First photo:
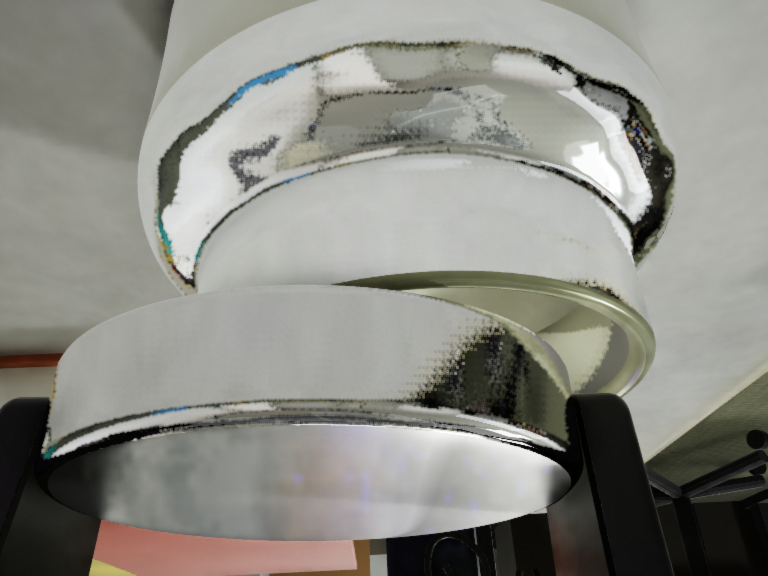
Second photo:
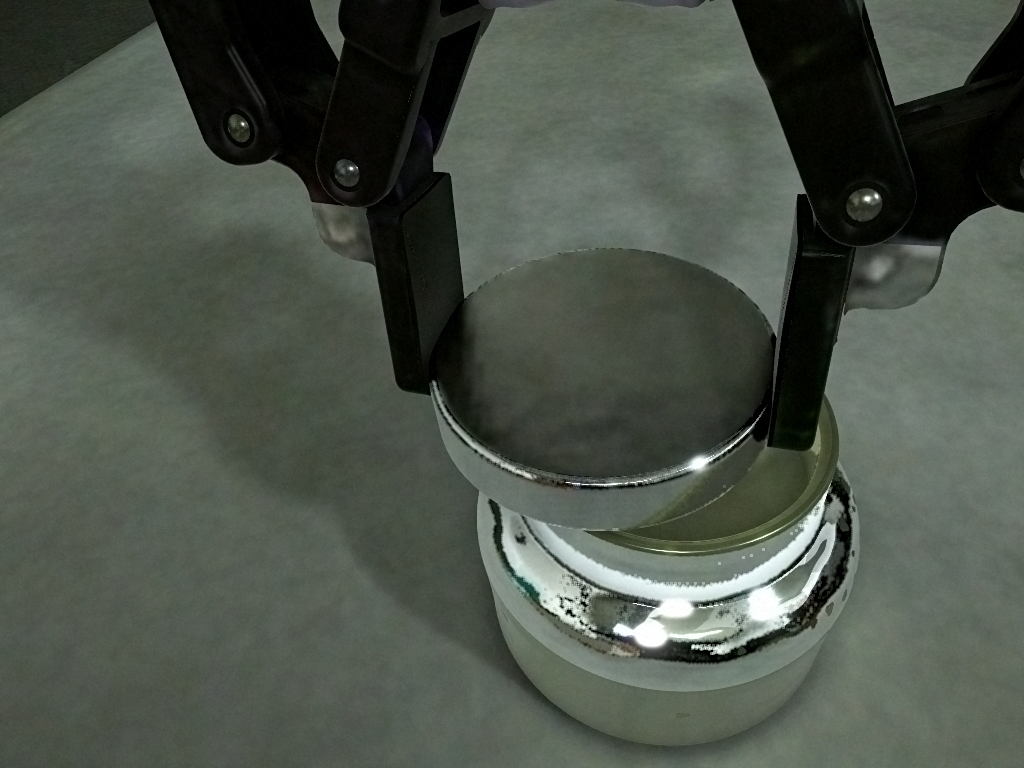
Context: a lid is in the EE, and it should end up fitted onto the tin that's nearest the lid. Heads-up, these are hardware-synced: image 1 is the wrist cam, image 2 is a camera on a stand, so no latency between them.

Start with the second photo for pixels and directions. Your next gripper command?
Move the lid 13.1 mm right and 3.4 mm toward the camera. Then push it straight on.
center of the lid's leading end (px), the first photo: (320, 404)
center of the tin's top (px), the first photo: (421, 393)
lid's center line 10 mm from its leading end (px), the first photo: (318, 481)
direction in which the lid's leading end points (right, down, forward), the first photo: [-0.02, -0.87, 0.49]
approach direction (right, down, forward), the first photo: [-0.05, -0.87, 0.50]
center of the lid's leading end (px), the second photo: (601, 393)
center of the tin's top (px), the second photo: (669, 414)
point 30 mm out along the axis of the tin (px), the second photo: (681, 288)
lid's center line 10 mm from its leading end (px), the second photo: (600, 355)
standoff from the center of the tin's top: 1.3 mm
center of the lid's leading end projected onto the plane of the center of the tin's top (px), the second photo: (601, 398)
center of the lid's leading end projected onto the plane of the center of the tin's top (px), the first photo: (320, 394)
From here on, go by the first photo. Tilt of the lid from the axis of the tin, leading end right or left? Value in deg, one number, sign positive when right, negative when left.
1
